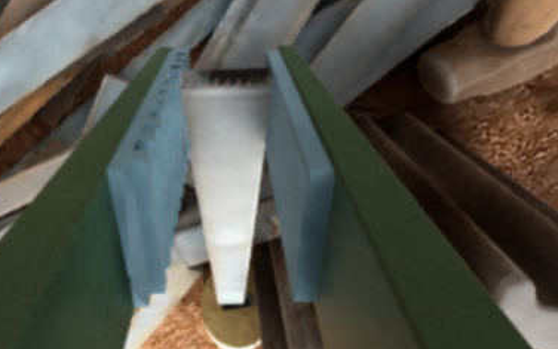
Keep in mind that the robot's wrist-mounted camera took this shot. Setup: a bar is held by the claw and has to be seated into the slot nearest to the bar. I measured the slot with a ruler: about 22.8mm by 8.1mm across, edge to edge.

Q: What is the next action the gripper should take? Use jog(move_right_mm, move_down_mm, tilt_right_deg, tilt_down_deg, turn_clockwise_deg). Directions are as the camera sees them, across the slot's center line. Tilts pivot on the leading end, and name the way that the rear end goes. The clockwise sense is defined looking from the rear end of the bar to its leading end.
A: jog(5.3, -0.4, 1, -1, -7)
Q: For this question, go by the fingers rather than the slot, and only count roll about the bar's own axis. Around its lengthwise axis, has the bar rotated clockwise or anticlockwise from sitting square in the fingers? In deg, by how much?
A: 2 deg anticlockwise
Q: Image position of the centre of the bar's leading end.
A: (230, 299)
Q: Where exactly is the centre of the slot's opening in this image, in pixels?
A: (237, 301)
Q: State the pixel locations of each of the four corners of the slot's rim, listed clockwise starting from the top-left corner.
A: (222, 298), (250, 293), (252, 305), (223, 310)
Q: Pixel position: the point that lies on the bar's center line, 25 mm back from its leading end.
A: (230, 293)
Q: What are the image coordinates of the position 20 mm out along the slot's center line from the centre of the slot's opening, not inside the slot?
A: (238, 295)
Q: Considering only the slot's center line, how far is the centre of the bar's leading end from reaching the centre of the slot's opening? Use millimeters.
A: Hard to tell from nearly end-on: about 0 to 30 mm. A side view would settle it.
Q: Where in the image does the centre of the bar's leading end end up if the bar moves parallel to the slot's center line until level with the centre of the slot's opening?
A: (230, 302)
